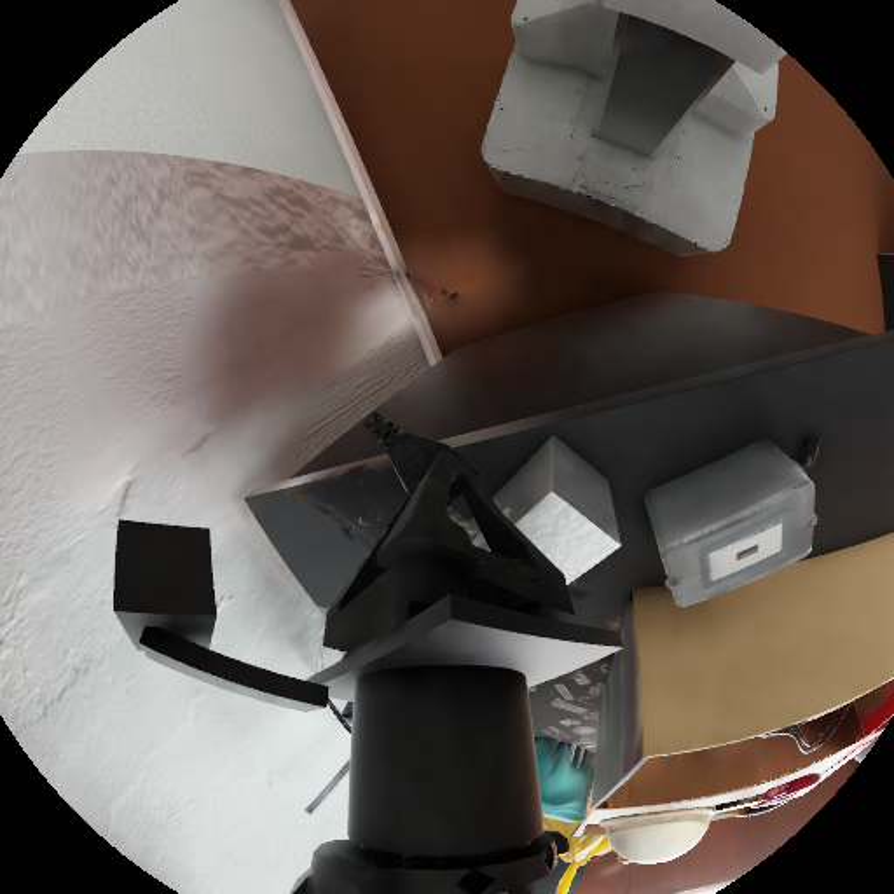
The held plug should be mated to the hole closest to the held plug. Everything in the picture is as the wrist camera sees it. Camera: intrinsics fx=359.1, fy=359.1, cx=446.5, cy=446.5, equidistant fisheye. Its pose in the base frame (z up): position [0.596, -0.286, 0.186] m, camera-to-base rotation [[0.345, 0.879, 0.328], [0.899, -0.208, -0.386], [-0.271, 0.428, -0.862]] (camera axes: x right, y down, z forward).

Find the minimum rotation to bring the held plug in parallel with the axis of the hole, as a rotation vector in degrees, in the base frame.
[-1, 2, 4]
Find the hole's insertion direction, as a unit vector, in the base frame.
[0.82, 0.58, 0.00]
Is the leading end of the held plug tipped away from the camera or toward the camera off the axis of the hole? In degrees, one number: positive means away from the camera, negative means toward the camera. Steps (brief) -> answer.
If it were straight, the held plug would be seen about 75° from end-on
It's seen about 74° from end-on
Its back end leans 75 - 74 = 1° toward the camera, so its leading end points away from the camera
=> 1
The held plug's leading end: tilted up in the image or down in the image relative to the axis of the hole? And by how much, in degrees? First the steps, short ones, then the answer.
Leading end at (487, 521)
50 mm back along its center line: (414, 457)
If it were straight, that would be at (409, 464)
The difference has a component of 7.9 px up in the image
At about 1.98 px/mm, that's 7.9 / 1.98 = 4.0 mm
Its back end leans asin(4.0 / 50) = 5° that way, so its leading end points down in the image
=> down, 5 deg
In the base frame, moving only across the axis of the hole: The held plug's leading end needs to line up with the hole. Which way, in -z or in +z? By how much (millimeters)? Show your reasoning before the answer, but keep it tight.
Move down in the image ≈ 3.0 mm, along [0.46, -0.66, 0.60]
Move away from the camera ≈ 0.8 mm, along [0.34, -0.49, -0.80]
z: 3.0 × 0.6 + 0.8 × -0.8 = 1.2 mm
=> +z, 1.2 mm
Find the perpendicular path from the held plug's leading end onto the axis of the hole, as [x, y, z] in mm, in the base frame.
[1.7, -2.4, 1.1]
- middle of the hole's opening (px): (489, 529)
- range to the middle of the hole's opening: 19.0 cm
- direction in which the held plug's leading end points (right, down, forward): [0.75, 0.66, 0.05]
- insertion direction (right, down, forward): [0.80, 0.60, 0.05]
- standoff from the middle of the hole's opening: 3.8 mm
